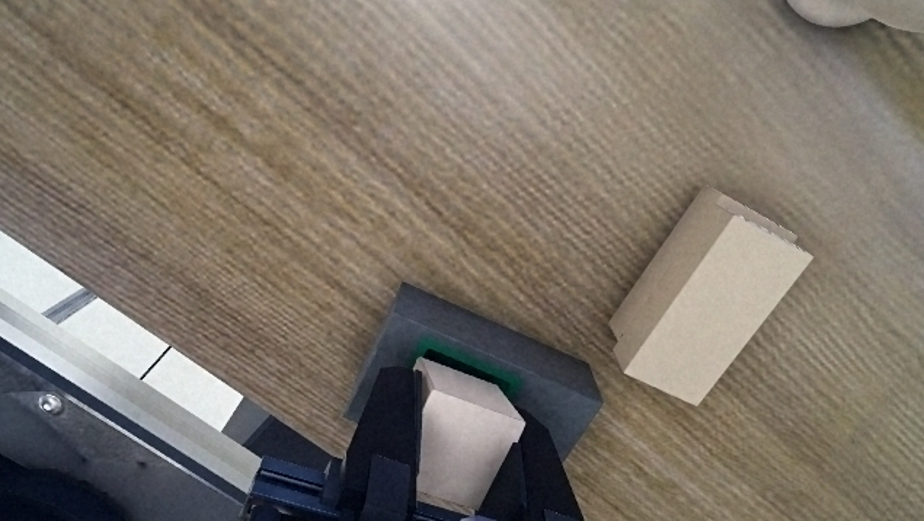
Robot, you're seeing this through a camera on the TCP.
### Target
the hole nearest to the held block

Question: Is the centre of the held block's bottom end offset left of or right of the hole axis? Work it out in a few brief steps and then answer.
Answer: Leading end at (442, 410), hole at (450, 400)
Gap along the axis ≈ 6.0 mm
Pushed straight in, it lands at (442, 400)
Its miss has a component of 7.8 px left
Scale that way ≈ 2.93 px/mm
Offset = 7.8 / 2.93 = 2.7 mm
=> left

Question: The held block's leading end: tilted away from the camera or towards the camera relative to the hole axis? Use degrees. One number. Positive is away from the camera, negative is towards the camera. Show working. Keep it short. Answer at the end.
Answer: Leading end at (442, 410)
20 mm back along its center line: (453, 437)
If it were straight, that would be at (439, 452)
The difference has a component of 13.1 px towards the camera
At about 2.75 px/mm, that's 13.1 / 2.75 = 4.8 mm
Its back end leans asin(4.8 / 20) = 14° that way, so its leading end points away from the camera
=> 14

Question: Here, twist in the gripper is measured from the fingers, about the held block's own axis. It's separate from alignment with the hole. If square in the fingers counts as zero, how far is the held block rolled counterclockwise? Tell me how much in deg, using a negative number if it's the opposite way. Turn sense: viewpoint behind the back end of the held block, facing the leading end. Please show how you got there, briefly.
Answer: Across its leading end, its midline runs from (424, 450) to (459, 370)
Square in the fingers, that would run from (425, 450) to (459, 370)
So it's rolled about 1° clockwise
=> -1
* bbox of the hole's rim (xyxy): [390, 347, 512, 449]
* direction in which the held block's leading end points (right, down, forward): [-0.21, -0.12, 0.97]
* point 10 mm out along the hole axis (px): (449, 418)
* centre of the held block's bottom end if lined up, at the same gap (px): (450, 410)
